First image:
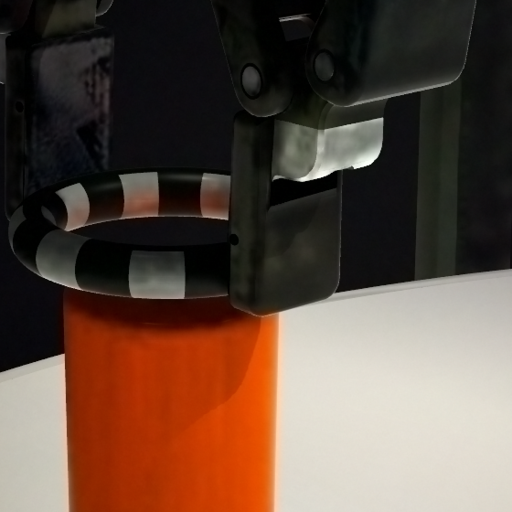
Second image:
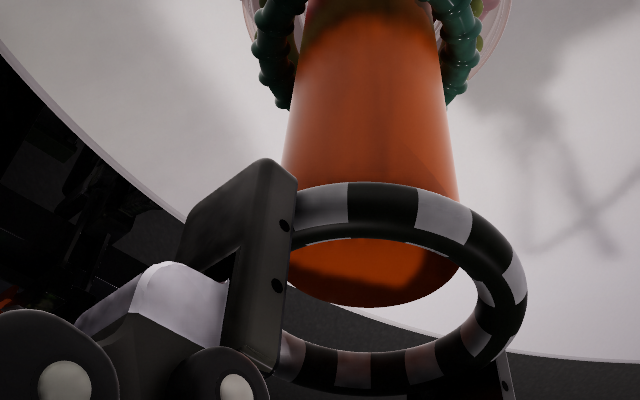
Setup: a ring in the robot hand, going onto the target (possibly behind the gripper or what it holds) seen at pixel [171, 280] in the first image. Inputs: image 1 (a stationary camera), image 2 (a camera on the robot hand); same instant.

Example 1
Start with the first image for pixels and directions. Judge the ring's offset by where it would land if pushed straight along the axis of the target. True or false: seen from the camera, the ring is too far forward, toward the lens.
True

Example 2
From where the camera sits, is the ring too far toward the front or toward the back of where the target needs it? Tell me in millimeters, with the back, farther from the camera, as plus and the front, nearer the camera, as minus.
-1 mm

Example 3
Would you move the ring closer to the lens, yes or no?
No

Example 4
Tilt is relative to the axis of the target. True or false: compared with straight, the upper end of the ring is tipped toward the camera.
False

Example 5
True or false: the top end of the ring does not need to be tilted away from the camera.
True

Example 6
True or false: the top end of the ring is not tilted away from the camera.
False
